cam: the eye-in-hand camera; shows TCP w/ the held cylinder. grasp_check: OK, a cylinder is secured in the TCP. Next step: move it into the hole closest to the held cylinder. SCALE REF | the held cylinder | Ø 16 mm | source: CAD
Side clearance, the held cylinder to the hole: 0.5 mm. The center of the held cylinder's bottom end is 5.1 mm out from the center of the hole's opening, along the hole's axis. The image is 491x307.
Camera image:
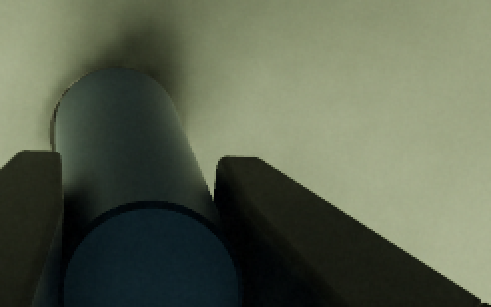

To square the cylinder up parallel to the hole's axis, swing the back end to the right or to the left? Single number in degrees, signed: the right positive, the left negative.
-2
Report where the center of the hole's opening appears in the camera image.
(113, 132)
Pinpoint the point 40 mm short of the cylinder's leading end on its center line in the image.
(141, 249)
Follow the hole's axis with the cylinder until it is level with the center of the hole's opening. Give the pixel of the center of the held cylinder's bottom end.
(115, 118)
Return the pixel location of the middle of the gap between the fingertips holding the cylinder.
(127, 204)
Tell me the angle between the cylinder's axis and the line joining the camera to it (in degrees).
17°
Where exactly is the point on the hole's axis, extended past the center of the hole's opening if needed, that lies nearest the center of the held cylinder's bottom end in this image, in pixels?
(114, 140)
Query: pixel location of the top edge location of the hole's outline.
(113, 68)
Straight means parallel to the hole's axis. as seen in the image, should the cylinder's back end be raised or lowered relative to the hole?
it should be raised.
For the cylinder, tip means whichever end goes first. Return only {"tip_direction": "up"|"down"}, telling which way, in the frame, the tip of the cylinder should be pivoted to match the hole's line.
{"tip_direction": "down"}
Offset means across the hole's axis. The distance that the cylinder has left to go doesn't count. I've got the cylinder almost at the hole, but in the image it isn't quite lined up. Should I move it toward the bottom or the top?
bottom
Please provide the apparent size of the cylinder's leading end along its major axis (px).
122 px
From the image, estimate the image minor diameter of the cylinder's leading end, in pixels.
118 px
